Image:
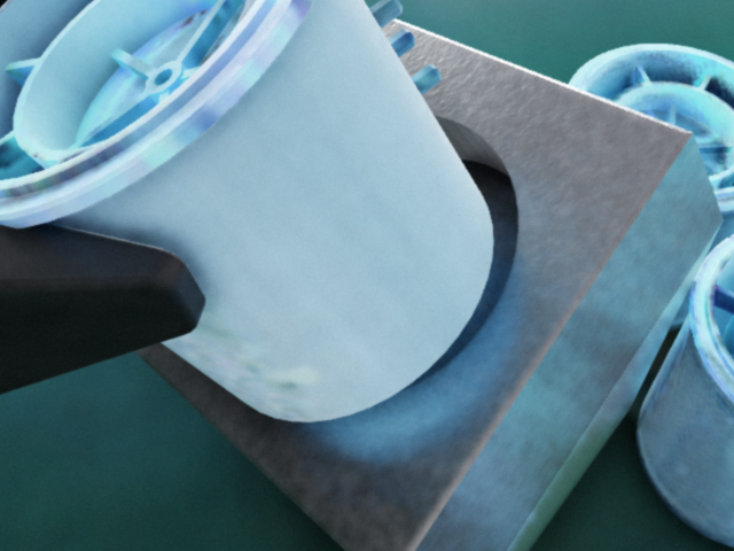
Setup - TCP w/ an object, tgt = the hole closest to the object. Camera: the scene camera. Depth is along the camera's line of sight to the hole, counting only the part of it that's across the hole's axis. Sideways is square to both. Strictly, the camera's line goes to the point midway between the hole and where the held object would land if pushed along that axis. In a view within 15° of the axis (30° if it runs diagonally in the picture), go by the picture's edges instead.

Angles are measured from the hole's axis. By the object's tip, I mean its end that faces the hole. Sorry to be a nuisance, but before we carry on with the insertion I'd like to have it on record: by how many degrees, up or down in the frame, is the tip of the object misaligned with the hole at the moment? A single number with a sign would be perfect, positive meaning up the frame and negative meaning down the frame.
-9°
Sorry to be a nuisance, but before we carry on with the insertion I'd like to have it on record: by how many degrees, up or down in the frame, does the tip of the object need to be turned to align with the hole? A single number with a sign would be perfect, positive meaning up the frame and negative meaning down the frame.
+9°
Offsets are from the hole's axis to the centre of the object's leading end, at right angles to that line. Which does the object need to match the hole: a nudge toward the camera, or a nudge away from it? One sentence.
It needs a nudge away from the camera.
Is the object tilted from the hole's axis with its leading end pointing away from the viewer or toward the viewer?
toward
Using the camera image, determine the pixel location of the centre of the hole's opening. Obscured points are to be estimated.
[373, 249]
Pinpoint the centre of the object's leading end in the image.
[349, 278]
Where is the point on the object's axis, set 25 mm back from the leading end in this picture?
[259, 182]
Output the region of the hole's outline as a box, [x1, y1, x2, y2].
[246, 114, 518, 401]
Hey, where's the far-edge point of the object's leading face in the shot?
[271, 220]
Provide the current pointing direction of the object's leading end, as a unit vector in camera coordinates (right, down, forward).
[0.39, 0.52, 0.76]
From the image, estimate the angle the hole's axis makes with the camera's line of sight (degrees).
40
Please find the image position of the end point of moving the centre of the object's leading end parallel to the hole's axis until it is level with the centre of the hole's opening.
[368, 292]
